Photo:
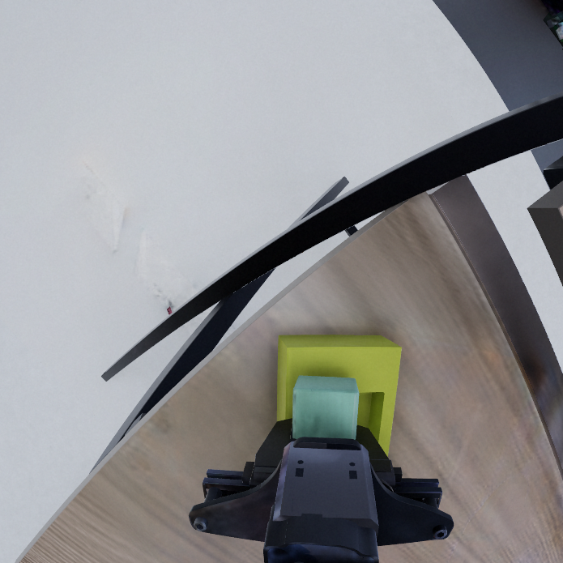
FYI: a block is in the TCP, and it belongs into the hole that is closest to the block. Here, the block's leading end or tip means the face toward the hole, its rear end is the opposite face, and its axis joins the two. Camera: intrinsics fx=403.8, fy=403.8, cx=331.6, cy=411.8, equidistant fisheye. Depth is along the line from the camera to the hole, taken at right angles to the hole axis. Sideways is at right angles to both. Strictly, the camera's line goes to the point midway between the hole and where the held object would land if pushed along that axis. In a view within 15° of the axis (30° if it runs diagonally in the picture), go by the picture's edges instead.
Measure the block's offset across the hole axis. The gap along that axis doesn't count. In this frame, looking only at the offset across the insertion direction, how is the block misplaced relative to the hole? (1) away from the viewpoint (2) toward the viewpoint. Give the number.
2
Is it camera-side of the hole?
Yes.
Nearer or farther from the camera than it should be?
nearer
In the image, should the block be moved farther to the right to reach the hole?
Yes
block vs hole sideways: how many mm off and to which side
9 mm, left
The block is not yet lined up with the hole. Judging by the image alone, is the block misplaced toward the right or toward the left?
Toward the left
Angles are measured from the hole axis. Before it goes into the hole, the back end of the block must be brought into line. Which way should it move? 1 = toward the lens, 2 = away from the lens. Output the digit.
2
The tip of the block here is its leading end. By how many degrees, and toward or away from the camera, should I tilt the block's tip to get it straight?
14 degrees, toward the camera.
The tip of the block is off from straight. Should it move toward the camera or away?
toward
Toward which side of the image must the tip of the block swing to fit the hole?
Left
